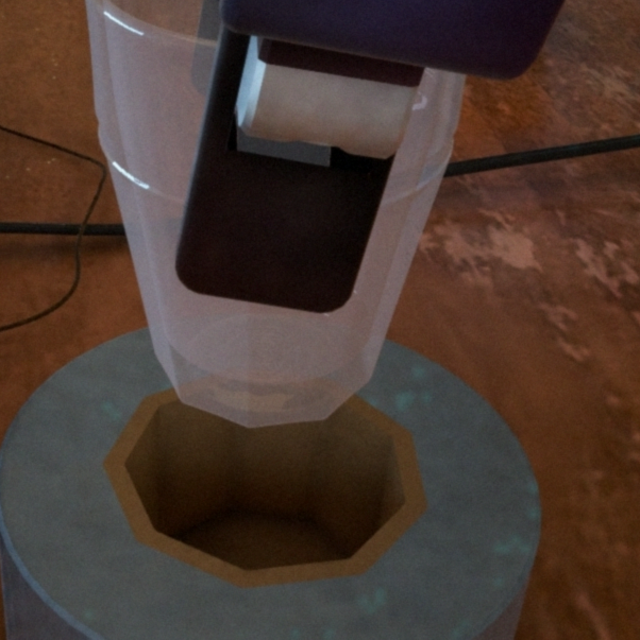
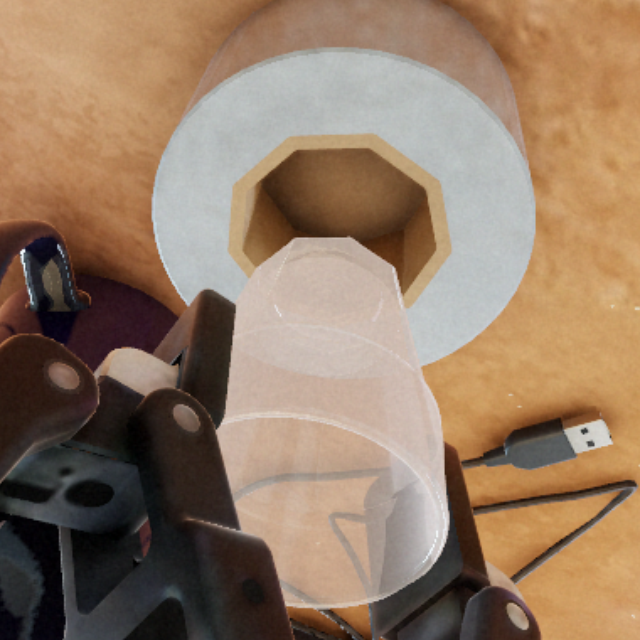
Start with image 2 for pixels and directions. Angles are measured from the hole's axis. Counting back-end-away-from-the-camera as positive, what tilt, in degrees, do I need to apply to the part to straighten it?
-2 degrees

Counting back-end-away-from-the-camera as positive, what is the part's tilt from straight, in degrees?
2 degrees

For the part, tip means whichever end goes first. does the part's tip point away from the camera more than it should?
no

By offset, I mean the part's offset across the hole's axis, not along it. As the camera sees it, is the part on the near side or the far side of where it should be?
the far side

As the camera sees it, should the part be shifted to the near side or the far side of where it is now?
the near side

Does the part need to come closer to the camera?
Yes.
